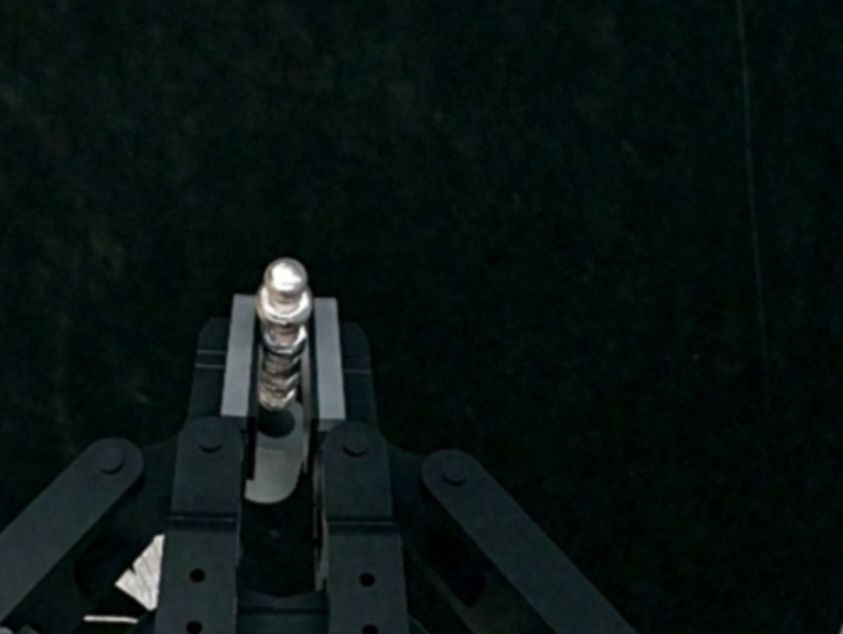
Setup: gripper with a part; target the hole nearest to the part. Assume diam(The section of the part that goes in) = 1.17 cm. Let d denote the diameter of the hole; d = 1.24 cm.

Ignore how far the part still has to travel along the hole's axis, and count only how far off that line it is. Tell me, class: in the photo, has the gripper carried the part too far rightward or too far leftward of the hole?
It has carried it too far leftward.

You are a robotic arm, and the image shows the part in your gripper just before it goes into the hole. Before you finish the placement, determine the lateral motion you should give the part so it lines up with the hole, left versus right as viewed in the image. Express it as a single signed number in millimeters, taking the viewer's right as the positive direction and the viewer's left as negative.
+1 mm

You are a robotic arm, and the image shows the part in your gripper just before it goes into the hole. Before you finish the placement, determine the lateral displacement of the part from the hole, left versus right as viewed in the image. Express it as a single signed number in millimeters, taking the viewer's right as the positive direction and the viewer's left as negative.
-1 mm

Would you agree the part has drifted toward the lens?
No

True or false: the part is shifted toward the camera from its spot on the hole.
False

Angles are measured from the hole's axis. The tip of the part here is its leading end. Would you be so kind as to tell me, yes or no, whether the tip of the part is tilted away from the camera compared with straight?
Yes

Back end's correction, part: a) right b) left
a
